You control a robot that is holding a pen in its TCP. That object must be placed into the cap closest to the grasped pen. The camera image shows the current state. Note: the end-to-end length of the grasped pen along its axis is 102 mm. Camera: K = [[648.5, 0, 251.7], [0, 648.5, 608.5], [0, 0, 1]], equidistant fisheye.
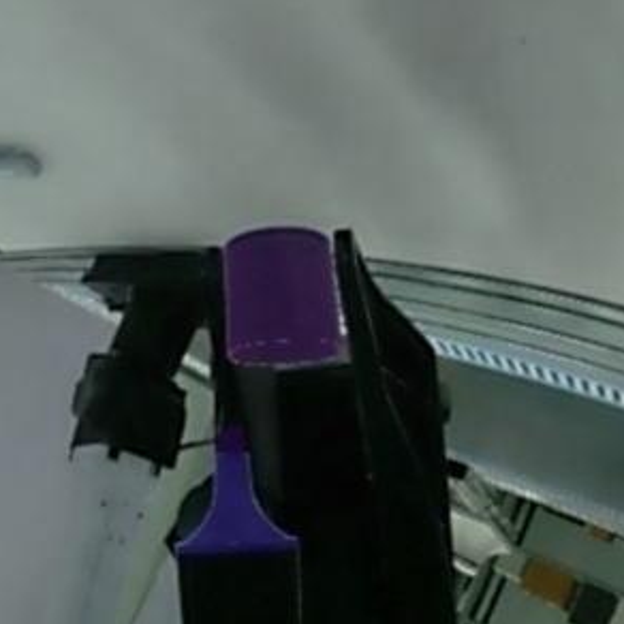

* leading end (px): (230, 424)
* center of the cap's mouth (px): (285, 352)
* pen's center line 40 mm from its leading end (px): (240, 602)
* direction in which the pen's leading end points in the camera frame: [-0.05, -0.98, -0.17]
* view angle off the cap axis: 69°
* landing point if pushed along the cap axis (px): (226, 350)
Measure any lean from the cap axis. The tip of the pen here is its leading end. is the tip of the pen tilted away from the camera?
no
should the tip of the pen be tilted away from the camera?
yes
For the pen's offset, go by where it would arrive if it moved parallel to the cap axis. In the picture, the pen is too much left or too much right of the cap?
Too much left
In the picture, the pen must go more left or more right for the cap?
More right
